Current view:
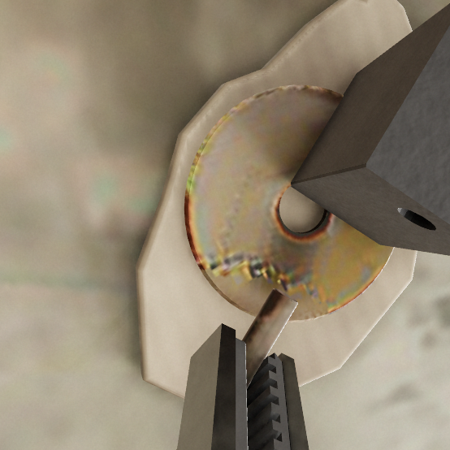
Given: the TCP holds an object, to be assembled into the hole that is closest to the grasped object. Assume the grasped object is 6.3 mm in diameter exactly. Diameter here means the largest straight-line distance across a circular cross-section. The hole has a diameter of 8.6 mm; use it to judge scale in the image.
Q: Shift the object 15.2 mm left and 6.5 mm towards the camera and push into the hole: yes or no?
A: No. That move goes the wrong way. Tilt the object's rear end 5° towards the camera, pivoting on its leading end. Move the object 15.2 mm right and 6.5 mm towards the camera. Then push it straight in.

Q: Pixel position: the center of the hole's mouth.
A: (416, 219)

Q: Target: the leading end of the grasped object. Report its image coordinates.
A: (286, 295)

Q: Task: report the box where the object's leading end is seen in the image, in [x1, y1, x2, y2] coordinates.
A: [273, 287, 298, 302]

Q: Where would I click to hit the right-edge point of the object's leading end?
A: (298, 302)

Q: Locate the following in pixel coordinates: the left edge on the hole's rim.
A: (397, 208)

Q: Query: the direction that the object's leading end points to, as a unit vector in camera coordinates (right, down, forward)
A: [0.51, -0.86, -0.01]

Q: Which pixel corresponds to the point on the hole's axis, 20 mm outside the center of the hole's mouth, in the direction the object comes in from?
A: (366, 303)

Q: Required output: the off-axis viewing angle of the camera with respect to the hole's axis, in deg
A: 77°

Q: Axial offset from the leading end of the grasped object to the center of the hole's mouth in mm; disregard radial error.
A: 27.3 mm

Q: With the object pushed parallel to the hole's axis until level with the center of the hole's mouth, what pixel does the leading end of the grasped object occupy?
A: (349, 189)

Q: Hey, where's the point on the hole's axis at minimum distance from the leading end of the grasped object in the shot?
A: (348, 334)

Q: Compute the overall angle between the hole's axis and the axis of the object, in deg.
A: 5°
